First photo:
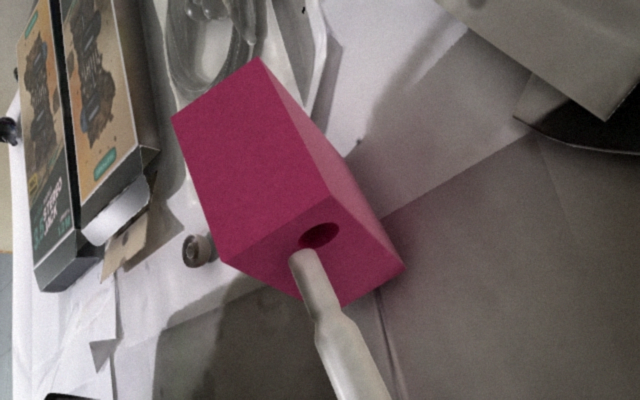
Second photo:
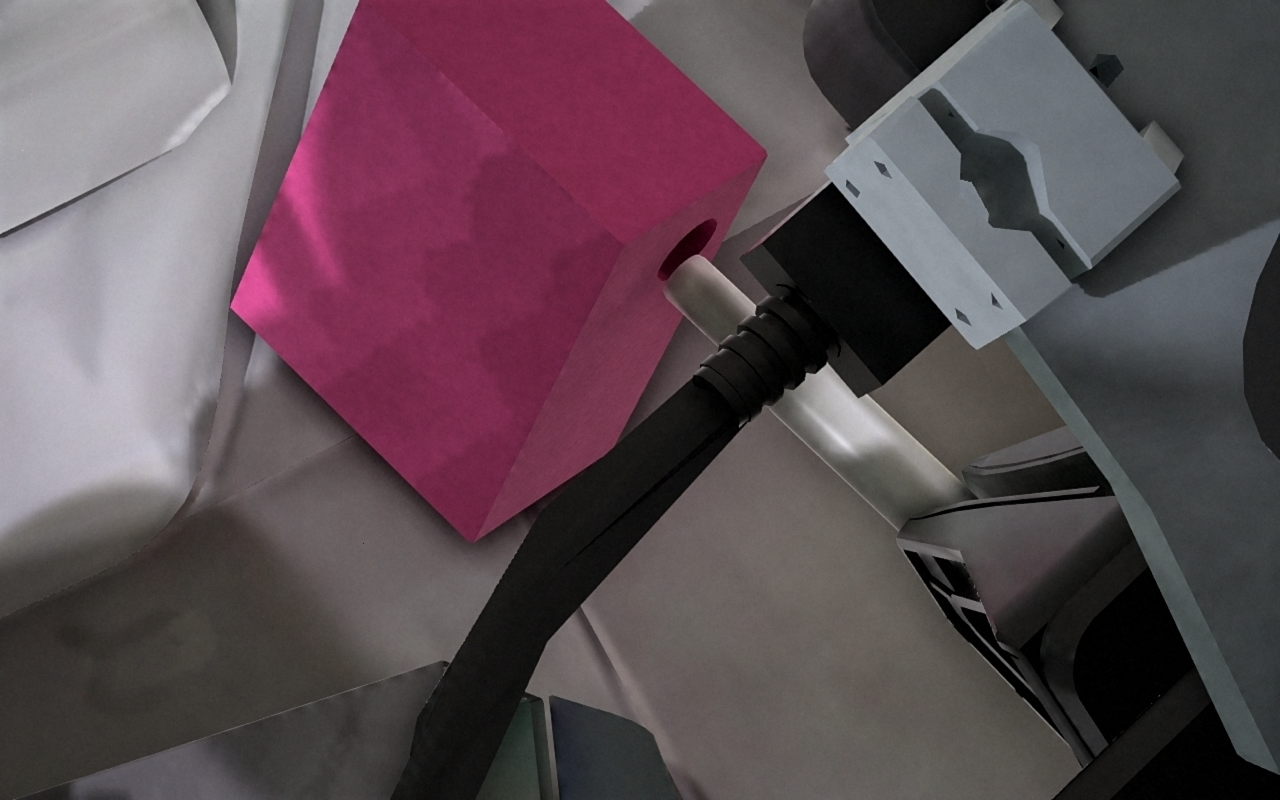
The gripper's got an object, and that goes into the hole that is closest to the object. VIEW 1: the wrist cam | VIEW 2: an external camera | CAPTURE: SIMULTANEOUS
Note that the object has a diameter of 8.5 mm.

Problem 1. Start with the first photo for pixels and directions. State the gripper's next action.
Move the object 5 mm to the right. Then push it straight in.
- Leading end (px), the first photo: (301, 255)
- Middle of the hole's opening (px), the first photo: (318, 236)
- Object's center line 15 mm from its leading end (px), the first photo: (329, 320)
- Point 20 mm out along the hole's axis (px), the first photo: (359, 321)
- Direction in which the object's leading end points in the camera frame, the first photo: [-0.38, -0.76, 0.53]
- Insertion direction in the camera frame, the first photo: [-0.39, -0.76, 0.52]
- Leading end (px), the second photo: (680, 273)
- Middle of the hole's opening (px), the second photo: (687, 249)
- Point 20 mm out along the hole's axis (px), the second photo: (813, 369)
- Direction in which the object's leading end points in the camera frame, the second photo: [-0.70, -0.66, 0.27]
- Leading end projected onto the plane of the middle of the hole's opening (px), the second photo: (664, 258)
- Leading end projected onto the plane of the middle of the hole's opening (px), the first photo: (296, 246)
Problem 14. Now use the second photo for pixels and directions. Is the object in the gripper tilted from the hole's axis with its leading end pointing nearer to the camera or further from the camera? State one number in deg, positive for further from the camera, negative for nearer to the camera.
1
